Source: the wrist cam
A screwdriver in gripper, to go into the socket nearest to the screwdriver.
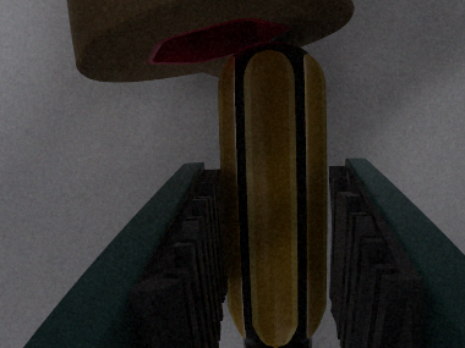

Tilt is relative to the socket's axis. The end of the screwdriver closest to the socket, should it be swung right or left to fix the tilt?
It should be swung left.
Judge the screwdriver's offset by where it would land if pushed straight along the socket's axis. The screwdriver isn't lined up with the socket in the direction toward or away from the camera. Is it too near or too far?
Too far
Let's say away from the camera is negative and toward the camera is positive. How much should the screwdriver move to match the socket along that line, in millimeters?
+6.4 mm
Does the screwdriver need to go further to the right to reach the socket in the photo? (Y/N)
N
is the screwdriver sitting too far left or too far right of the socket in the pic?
too far right
